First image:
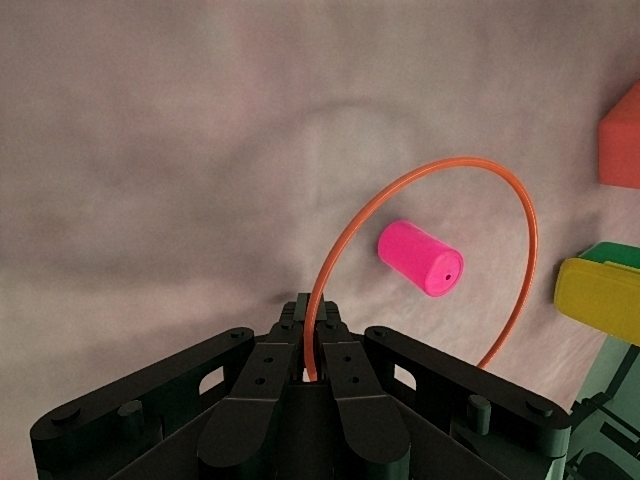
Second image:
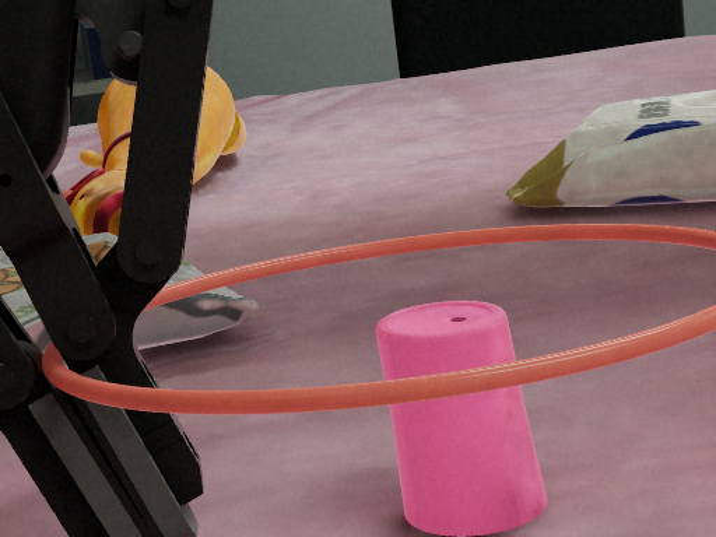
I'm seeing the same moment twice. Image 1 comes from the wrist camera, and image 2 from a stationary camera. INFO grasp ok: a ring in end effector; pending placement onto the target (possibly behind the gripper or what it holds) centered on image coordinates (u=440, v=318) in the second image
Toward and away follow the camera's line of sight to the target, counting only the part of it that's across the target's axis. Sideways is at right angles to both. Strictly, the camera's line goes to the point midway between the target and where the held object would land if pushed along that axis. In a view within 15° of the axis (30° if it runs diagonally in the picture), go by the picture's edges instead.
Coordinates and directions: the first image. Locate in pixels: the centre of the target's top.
(444, 274)
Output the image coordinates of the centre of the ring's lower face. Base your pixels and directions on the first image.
(436, 304)
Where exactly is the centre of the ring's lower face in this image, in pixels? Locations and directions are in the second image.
(408, 311)
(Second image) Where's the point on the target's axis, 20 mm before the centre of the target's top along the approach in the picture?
(429, 225)
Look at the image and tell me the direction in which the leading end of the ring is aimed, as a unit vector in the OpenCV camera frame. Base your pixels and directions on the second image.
[0.13, 0.98, 0.17]
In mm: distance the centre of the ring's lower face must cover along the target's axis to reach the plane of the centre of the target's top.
6.1 mm
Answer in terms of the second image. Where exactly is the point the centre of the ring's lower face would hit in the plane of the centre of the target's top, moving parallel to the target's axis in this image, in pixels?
(411, 340)
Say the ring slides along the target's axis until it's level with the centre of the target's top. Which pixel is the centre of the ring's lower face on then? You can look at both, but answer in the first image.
(427, 298)
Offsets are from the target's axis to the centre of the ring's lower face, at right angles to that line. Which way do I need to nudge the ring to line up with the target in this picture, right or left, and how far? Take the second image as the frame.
Right, 6.5 mm
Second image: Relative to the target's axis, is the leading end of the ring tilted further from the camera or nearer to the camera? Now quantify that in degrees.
nearer, 3°
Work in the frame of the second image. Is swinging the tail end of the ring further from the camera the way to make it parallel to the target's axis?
no
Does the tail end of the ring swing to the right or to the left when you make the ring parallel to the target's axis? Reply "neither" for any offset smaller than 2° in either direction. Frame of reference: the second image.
neither
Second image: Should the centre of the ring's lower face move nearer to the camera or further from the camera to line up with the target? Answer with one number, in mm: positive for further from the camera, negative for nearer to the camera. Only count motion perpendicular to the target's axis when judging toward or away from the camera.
+14.0
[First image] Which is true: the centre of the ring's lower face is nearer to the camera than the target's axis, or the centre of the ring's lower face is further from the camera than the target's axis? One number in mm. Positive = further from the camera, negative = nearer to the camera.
-0.3
